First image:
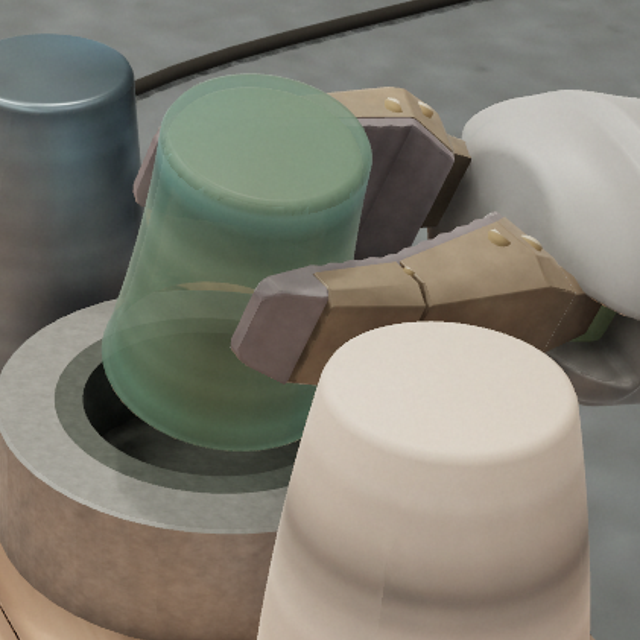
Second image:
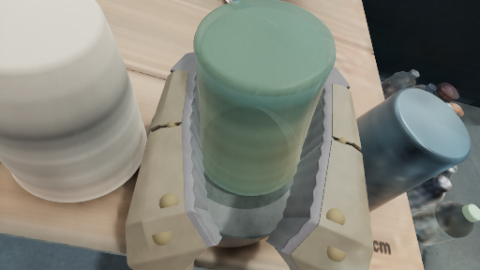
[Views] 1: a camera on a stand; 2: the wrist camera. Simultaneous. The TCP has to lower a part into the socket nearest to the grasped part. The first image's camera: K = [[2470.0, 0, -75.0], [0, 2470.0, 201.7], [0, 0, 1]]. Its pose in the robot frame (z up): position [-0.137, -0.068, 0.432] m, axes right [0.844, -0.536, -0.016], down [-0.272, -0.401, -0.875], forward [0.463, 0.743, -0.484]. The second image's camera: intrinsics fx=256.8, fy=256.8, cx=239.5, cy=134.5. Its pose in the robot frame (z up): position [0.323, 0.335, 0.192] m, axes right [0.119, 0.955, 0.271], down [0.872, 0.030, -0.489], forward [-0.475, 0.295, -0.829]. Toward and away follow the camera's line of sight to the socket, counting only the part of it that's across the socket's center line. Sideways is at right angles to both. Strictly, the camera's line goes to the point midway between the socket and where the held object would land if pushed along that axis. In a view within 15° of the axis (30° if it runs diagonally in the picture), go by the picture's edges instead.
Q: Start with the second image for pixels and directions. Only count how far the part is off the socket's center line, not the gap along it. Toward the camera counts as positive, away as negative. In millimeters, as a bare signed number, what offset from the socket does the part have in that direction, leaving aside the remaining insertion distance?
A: 2.9
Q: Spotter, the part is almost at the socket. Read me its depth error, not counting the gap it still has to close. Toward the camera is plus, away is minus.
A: +2.9 mm
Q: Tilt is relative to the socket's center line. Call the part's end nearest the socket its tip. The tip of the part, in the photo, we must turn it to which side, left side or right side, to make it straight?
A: left
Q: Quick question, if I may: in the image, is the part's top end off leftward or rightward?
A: It is off 12.6° leftward.
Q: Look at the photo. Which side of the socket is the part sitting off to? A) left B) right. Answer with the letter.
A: B
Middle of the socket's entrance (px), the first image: [212, 400]
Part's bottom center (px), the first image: [222, 362]
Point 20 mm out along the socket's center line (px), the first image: [215, 341]
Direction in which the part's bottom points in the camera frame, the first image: [-0.06, 0.74, 0.67]
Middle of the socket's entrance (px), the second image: [240, 144]
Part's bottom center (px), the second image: [249, 145]
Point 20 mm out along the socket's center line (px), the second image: [249, 129]
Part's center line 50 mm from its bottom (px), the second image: [257, 95]
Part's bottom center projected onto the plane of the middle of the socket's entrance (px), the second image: [245, 151]
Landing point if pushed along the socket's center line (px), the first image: [221, 390]
